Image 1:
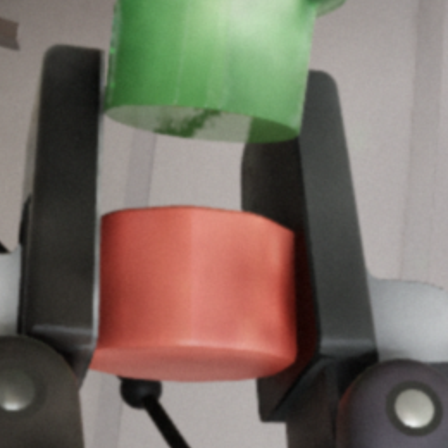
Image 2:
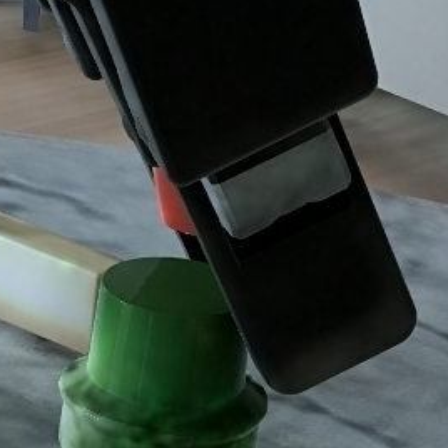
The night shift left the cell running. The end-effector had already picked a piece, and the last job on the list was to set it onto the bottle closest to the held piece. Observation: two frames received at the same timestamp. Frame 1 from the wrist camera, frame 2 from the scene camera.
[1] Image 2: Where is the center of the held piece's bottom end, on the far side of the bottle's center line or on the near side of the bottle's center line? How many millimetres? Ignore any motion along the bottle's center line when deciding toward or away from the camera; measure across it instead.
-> 3.9 mm to the far side
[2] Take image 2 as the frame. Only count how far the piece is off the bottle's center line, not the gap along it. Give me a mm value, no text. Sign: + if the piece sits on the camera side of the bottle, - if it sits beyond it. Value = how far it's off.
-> -3.9
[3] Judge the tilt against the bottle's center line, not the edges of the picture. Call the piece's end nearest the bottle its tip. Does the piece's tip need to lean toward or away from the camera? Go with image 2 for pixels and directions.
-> It needs to lean toward the camera.
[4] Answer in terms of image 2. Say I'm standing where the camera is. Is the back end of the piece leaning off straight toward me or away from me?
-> Toward
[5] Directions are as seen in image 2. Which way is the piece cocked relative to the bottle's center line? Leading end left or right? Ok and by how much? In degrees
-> 15 deg right
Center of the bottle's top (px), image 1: (201, 126)
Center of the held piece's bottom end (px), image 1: (186, 238)
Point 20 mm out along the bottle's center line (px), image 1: (178, 319)
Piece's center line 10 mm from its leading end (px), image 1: (183, 326)
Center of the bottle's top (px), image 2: (177, 285)
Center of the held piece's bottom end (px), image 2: (247, 203)
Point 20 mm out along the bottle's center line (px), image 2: (194, 143)
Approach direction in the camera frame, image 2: [-0.11, 0.92, 0.36]
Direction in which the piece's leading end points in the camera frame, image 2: [0.14, 0.91, 0.39]
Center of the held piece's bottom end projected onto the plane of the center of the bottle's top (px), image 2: (237, 281)
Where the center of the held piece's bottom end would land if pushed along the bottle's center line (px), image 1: (197, 138)
